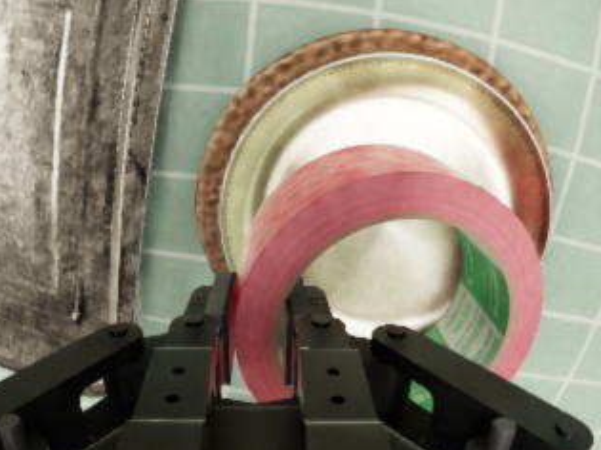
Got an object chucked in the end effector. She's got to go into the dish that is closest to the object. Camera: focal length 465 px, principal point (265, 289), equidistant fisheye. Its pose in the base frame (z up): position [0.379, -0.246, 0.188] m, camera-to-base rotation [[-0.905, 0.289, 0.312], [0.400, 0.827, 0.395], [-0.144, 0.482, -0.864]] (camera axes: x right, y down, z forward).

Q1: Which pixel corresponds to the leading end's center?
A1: (371, 275)

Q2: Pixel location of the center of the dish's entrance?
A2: (392, 232)

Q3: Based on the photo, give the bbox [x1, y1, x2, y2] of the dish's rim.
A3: [225, 60, 548, 366]

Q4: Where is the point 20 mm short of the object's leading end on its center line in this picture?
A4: (383, 300)

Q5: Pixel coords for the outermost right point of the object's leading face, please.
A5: (491, 243)

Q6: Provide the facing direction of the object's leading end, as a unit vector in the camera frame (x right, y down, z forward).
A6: [0.00, -0.46, 0.89]

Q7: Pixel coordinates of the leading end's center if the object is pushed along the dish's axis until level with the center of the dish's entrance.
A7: (370, 263)

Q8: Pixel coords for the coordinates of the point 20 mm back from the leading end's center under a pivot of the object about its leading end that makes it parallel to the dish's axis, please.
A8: (375, 301)

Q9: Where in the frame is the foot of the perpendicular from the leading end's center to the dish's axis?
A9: (395, 243)

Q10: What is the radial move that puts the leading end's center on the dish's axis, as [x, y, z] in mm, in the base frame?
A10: [-12.5, -10.0, 0.0]

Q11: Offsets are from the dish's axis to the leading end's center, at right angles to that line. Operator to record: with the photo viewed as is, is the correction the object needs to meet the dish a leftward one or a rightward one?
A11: Rightward

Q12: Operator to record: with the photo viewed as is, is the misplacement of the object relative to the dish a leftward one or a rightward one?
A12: Leftward

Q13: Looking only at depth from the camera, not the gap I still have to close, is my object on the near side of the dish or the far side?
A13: It's on the far side.

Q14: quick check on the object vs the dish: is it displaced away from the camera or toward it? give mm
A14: away from the camera, 12 mm

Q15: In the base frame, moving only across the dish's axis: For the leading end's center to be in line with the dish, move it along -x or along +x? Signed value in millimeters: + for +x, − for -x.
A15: -13

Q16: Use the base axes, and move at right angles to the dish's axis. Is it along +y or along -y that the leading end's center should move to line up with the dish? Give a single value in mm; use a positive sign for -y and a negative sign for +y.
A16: 10

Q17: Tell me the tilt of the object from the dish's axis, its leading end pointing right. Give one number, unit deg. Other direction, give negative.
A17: -9

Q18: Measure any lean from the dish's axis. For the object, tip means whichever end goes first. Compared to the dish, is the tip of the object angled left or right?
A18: Left.

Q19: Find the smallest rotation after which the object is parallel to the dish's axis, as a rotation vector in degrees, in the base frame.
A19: [2, 8, 0]
